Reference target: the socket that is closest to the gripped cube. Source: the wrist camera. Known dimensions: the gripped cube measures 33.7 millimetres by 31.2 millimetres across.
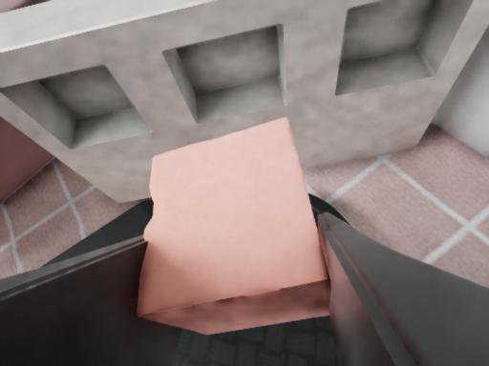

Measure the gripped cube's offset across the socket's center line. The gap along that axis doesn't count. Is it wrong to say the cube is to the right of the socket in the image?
Yes

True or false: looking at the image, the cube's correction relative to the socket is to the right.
True

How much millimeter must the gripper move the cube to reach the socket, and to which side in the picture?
1.9 mm to the right

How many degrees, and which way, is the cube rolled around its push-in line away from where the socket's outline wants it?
7° counterclockwise.

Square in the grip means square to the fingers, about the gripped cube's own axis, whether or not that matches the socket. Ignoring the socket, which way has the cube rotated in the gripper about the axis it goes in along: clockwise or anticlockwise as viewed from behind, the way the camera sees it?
anticlockwise

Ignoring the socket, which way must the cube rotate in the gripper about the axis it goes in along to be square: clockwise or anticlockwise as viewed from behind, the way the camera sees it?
clockwise

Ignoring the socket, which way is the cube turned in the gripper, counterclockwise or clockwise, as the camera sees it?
It's turned counterclockwise in the gripper.

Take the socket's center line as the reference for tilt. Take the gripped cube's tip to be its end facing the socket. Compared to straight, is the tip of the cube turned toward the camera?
No
